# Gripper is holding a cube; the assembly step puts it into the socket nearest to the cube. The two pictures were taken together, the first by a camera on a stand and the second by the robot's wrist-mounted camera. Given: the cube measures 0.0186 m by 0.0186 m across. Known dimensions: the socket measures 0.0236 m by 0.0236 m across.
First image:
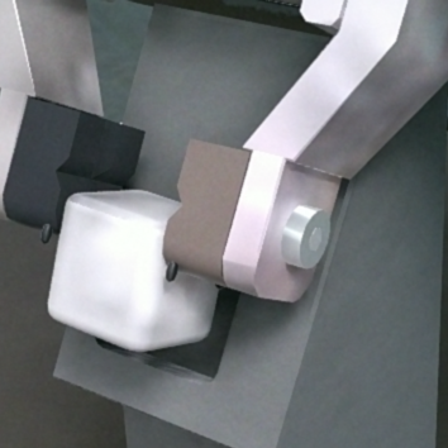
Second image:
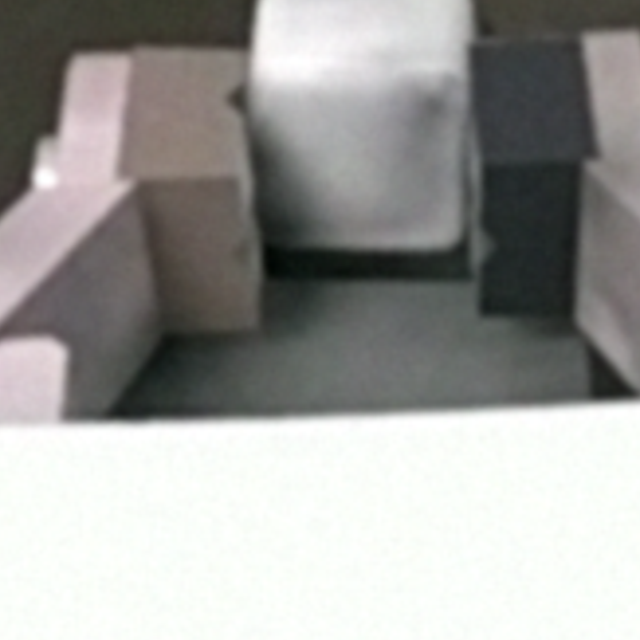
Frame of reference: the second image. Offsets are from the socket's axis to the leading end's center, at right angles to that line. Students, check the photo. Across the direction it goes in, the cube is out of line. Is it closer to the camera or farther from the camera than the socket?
Closer
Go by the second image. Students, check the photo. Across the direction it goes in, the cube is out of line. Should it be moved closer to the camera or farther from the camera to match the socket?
Farther
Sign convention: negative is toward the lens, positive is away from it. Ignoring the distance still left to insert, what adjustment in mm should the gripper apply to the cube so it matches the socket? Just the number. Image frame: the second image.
4.4
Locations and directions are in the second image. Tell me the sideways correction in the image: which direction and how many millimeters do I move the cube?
Right, 1.8 mm
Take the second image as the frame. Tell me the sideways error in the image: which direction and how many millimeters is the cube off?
Left, 1.8 mm
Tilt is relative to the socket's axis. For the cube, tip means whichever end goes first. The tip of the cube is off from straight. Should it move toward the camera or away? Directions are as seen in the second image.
away
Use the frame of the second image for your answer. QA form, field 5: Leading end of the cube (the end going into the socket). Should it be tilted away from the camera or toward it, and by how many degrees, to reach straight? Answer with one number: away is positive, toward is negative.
10°
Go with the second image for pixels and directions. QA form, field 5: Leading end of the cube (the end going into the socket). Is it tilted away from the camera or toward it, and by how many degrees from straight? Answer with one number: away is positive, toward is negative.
-10°
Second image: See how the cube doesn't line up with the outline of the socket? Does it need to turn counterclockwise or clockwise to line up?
counterclockwise
